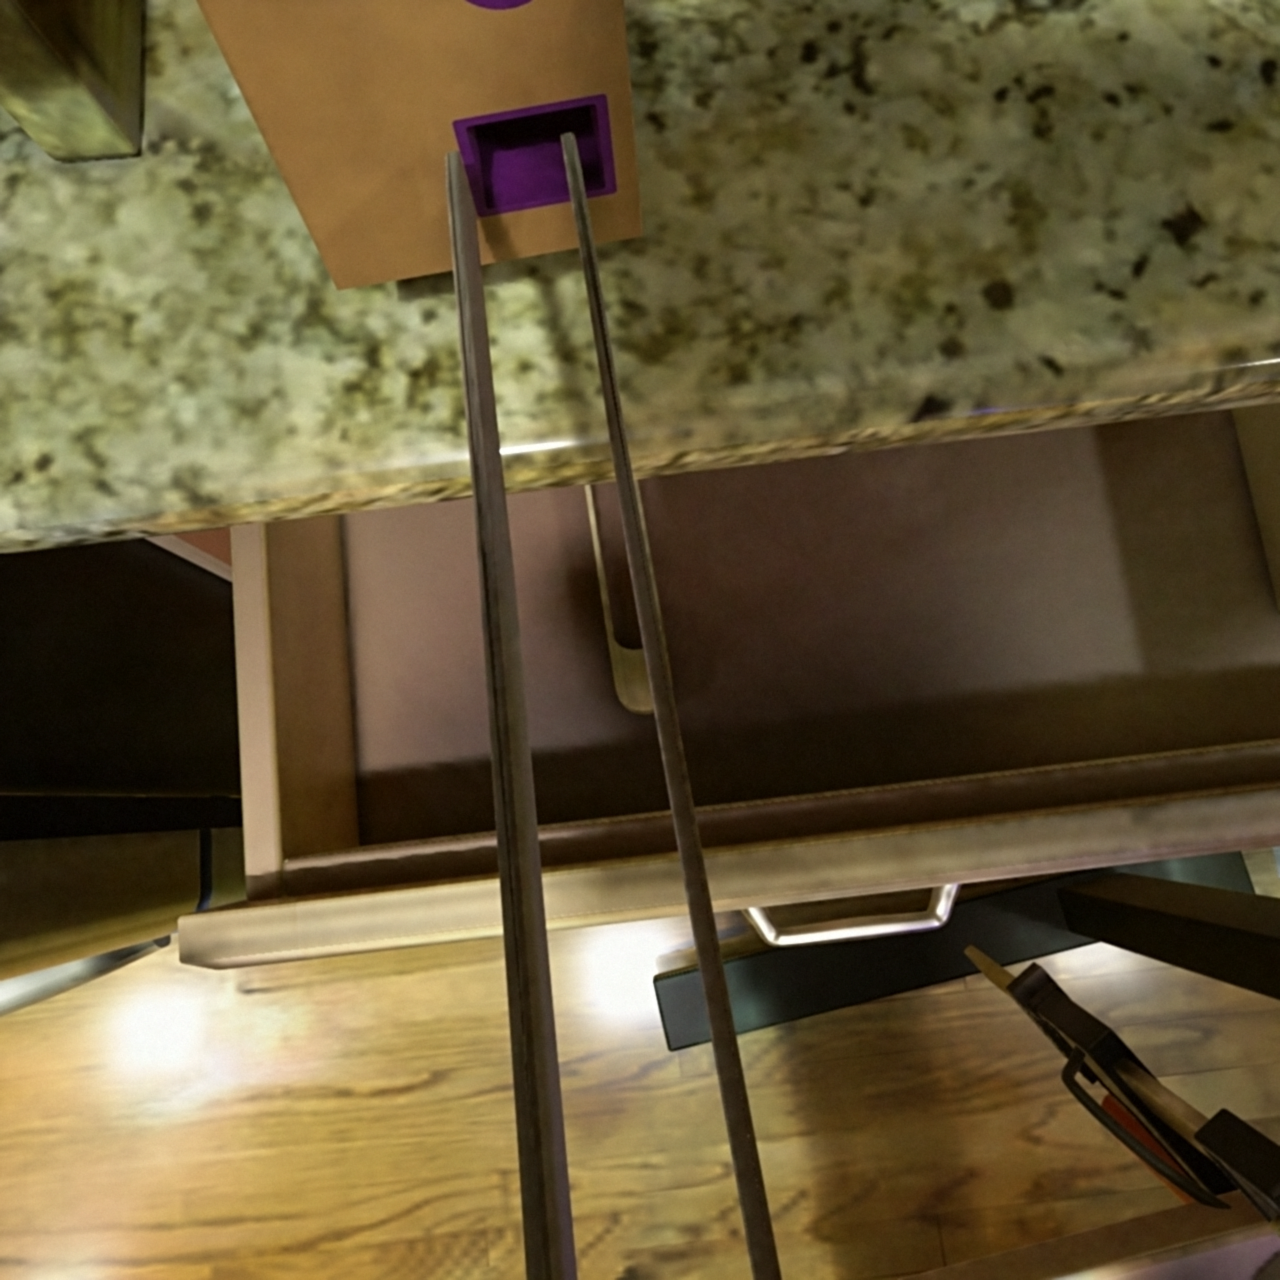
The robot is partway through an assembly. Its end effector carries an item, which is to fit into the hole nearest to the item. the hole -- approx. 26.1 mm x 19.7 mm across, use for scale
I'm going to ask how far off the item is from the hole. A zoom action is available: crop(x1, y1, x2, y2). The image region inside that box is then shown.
crop(240, 0, 910, 670)
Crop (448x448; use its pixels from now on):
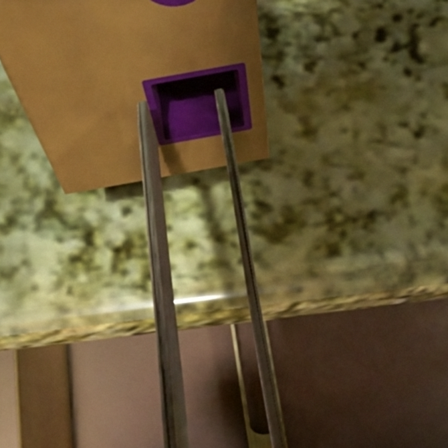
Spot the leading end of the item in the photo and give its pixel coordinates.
[185, 118]
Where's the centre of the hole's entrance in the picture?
[199, 106]
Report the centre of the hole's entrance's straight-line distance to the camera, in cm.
21.8 cm
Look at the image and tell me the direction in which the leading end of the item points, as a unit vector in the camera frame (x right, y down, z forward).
[-0.14, -0.86, 0.48]
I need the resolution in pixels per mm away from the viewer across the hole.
2.9
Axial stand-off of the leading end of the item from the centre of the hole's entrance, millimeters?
10.2 mm
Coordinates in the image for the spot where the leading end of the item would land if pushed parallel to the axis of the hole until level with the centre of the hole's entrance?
[181, 95]
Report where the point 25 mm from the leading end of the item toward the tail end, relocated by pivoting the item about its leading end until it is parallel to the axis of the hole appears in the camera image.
[195, 180]
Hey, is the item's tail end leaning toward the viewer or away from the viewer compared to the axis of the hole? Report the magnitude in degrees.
Toward, 4.5°
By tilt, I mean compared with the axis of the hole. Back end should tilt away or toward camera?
away
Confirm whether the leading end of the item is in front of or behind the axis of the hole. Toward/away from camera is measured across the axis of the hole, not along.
In front
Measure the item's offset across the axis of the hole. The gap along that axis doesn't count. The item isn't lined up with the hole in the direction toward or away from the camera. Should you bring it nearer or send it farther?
Farther
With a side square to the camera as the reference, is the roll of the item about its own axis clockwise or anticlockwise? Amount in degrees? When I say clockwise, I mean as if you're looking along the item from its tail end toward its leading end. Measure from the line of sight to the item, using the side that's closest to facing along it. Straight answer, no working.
Anticlockwise, 4.0°
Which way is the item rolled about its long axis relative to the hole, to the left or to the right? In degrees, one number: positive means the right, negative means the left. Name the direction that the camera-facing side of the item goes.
0.5
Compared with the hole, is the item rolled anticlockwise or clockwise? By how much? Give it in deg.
Clockwise, 0.5°
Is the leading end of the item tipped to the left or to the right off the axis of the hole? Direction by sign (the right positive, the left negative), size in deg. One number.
1.0
